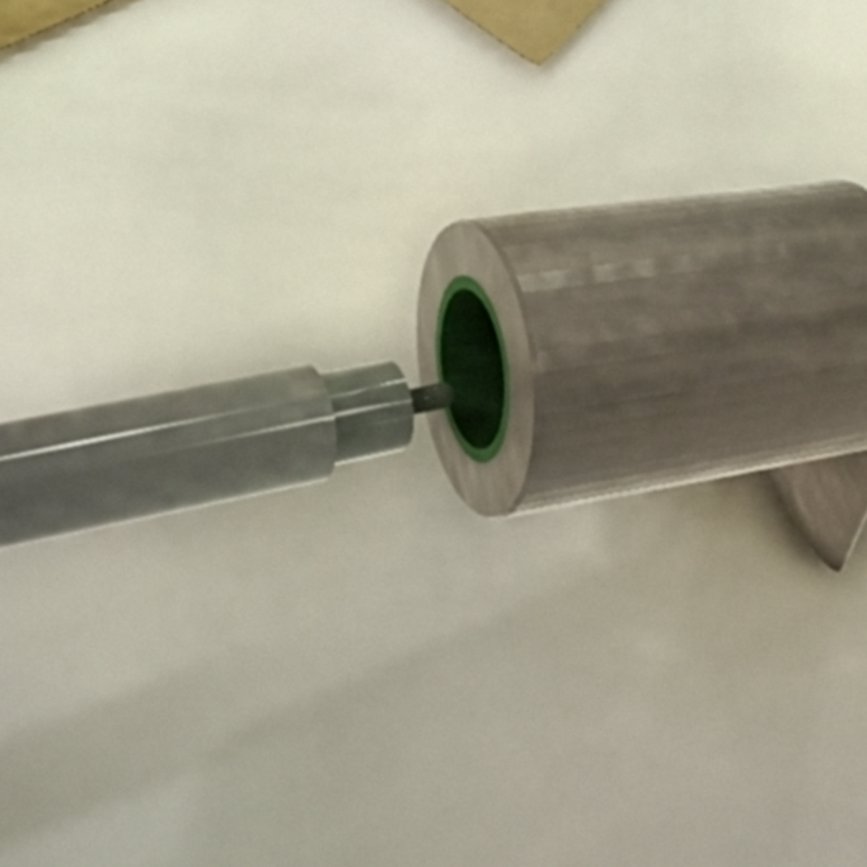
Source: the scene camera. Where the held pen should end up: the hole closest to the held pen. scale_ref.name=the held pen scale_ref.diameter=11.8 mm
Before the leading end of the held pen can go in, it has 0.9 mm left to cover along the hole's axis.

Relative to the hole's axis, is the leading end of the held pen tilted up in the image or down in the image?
Up
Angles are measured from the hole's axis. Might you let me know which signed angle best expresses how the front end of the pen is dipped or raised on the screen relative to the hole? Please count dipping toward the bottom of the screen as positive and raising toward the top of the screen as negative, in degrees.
-3°
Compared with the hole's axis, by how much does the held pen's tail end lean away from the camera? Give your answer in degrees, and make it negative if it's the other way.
-2
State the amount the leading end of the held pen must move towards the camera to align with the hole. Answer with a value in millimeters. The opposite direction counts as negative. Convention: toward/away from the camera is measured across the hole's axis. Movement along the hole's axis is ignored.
3.4
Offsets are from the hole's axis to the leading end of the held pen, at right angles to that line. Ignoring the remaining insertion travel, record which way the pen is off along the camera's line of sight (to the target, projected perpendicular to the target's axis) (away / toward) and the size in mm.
Away, 3.4 mm
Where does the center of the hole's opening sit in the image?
(471, 368)
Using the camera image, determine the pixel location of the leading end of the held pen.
(454, 393)
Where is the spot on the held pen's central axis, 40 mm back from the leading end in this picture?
(64, 472)
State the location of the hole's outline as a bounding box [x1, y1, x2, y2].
[440, 288, 504, 449]
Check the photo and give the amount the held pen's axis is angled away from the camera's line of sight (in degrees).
67°
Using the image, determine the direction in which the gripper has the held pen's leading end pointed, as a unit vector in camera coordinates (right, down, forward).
[0.84, -0.09, 0.54]
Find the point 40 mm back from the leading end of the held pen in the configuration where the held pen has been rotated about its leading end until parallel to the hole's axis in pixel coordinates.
(59, 453)
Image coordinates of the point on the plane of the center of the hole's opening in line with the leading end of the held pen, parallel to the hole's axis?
(461, 391)
